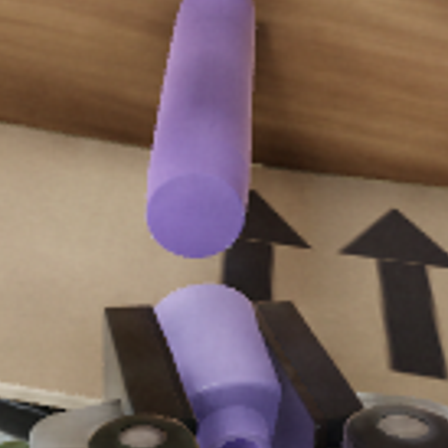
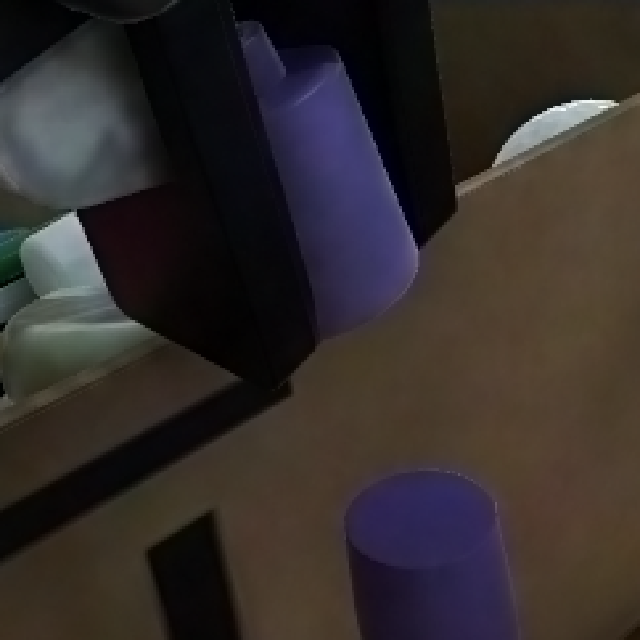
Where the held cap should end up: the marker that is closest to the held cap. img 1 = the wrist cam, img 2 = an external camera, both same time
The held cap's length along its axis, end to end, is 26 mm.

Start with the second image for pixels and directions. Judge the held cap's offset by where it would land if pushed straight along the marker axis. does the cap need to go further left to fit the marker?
no
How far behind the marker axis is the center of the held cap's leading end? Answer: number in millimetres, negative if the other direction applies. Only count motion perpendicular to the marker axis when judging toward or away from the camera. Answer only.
0.0
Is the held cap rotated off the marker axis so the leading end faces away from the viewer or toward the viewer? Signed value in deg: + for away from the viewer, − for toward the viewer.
5
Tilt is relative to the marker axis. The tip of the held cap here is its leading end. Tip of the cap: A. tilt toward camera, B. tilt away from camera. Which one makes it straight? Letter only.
A
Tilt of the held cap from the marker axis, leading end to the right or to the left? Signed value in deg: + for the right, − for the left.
15
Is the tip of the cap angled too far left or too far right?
Too far right
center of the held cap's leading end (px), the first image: (199, 324)
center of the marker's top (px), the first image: (194, 217)
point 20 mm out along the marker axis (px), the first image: (184, 283)
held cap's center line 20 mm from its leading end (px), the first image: (225, 424)
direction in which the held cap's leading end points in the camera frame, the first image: [-0.03, -0.70, 0.71]
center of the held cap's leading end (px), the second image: (341, 290)
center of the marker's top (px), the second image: (419, 514)
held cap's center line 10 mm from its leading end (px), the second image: (295, 202)
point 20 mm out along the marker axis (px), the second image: (392, 343)
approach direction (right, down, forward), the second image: [0.18, 0.91, 0.38]
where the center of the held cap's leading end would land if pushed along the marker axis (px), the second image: (381, 520)
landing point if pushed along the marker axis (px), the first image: (211, 232)
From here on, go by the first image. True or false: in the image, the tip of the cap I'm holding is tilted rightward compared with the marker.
False
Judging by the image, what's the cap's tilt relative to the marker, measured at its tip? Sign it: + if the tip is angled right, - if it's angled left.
-15°
